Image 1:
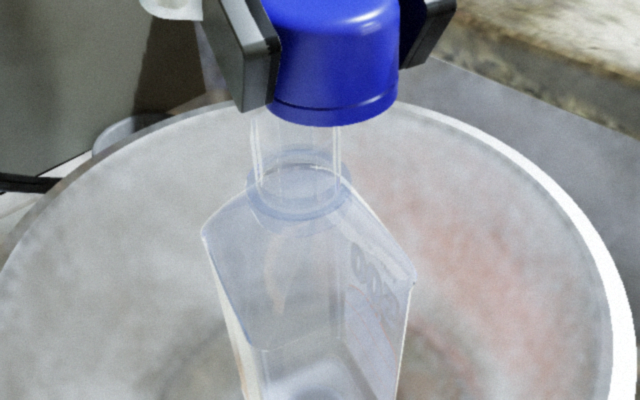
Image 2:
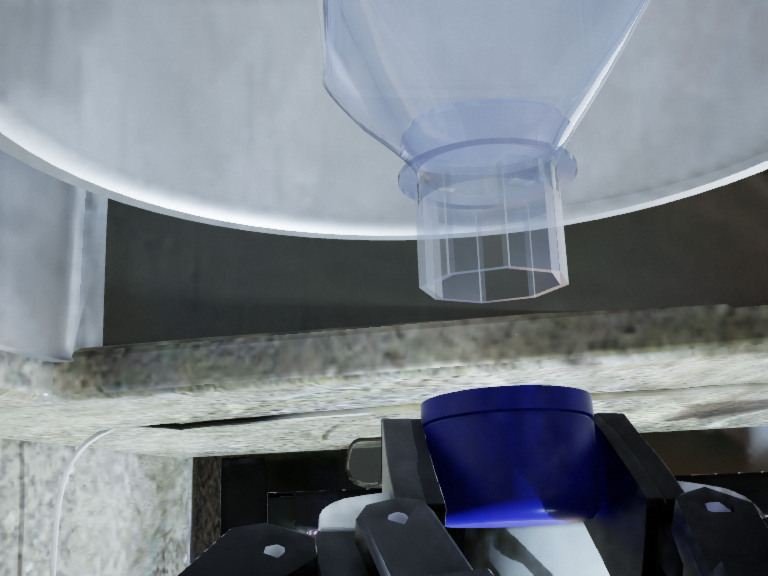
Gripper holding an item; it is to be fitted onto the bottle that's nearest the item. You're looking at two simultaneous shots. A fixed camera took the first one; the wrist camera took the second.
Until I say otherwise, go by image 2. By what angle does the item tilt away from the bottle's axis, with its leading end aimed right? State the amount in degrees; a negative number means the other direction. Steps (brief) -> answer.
Leading end at (505, 402)
20 mm back along its center line: (513, 512)
If it were straight, that would be at (512, 513)
The difference has a component of 1.0 px right
At about 5.61 px/mm, that's 1.0 / 5.61 = 0.2 mm
Its back end leans asin(0.2 / 20) = 1° that way, so its leading end points left
=> -1

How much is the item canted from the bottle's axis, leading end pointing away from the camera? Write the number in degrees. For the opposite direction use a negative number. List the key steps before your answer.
If it were straight, the item would be seen about 83° from end-on
It's seen about 80° from end-on
Its back end leans 83 - 80 = 3° closer to the camera, so its leading end points farther from the camera
=> +3

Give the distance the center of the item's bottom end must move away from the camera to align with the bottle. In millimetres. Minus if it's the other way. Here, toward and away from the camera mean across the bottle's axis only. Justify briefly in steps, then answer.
Image 2: leading end at (505, 402), bottle at (494, 286)
Image 1: leading end at (329, 90), bottle at (295, 126)
Let g be the gap along the axis, d the offset away from image 2's camera, and s the offset to the right in image 2
s ≈ 0.5 mm
In image 2 it looks 21.6 mm out along the axis: 0.97 g + 0.25 d = 21.6
In image 1 it looks 7.8 mm out along the axis: 0.82 g - 0.48 d + 0.31 s = 7.8
Solving: g = 18.3 mm, d = 15.4 mm
=> -15.4
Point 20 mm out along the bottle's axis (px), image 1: (290, 60)
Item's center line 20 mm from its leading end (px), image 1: (325, 5)
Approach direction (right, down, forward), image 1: [0.03, 0.73, 0.68]
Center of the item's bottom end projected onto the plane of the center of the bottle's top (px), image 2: (498, 306)
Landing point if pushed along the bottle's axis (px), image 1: (330, 152)
